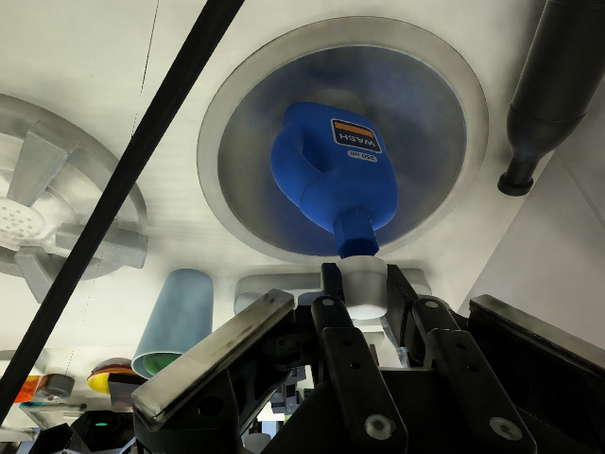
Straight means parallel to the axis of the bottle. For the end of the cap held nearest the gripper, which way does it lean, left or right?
left
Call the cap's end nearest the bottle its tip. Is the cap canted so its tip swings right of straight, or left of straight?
Right
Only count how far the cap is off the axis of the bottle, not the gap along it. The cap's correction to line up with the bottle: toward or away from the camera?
Toward
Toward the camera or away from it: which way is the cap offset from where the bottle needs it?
Away
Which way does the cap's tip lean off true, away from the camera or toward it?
Toward
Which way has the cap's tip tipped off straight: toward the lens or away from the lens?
Toward the lens, by 13°.
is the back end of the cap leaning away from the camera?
yes
